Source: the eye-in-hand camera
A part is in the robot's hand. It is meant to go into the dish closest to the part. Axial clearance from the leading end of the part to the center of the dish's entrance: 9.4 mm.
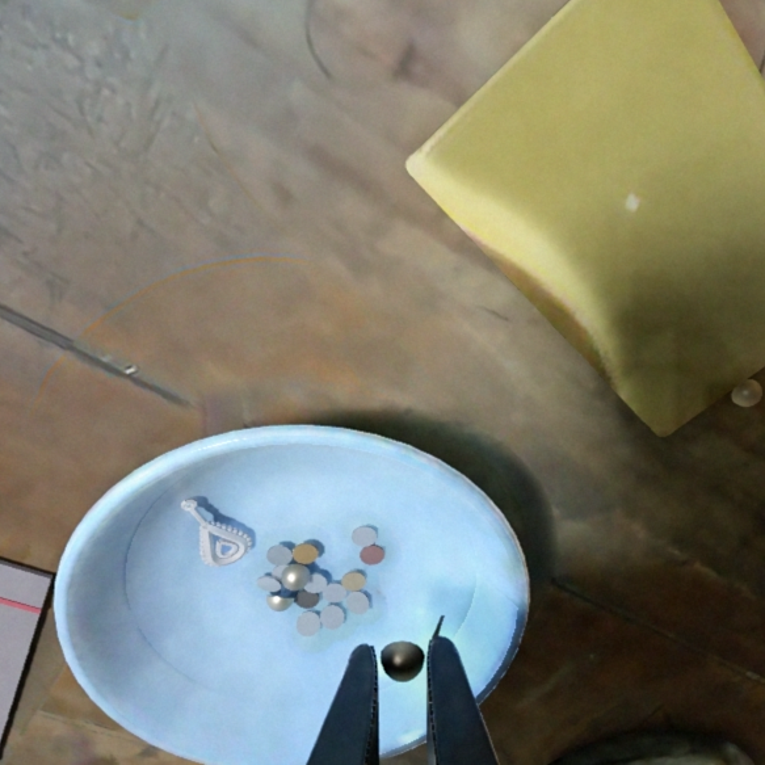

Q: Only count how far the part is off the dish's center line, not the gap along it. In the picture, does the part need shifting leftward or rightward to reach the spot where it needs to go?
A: It needs shifting leftward.
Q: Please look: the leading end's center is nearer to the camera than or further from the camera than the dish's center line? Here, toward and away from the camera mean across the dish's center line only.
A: nearer
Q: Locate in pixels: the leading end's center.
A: (402, 656)
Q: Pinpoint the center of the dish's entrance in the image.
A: (302, 632)
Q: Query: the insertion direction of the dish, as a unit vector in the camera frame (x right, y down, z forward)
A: [-0.08, -0.37, 0.93]
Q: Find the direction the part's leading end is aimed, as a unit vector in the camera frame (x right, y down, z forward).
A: [0.01, -0.40, 0.92]
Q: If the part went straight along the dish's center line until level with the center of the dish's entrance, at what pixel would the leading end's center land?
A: (398, 611)
